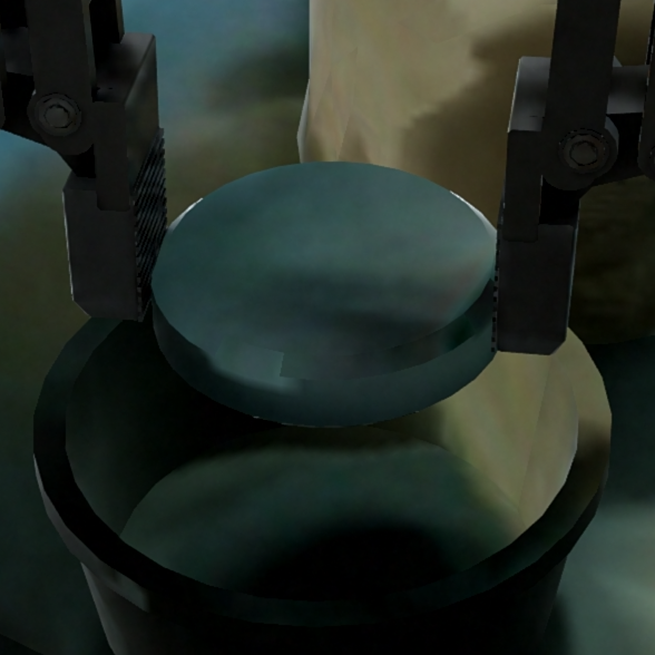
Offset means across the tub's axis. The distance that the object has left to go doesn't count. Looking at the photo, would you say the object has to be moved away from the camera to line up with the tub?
No
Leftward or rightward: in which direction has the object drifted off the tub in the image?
Rightward
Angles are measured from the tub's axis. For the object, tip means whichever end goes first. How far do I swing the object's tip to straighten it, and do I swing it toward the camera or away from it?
2.0°, away from the camera
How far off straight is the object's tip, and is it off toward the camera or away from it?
2.0°, toward the camera
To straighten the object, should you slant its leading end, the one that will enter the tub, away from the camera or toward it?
away
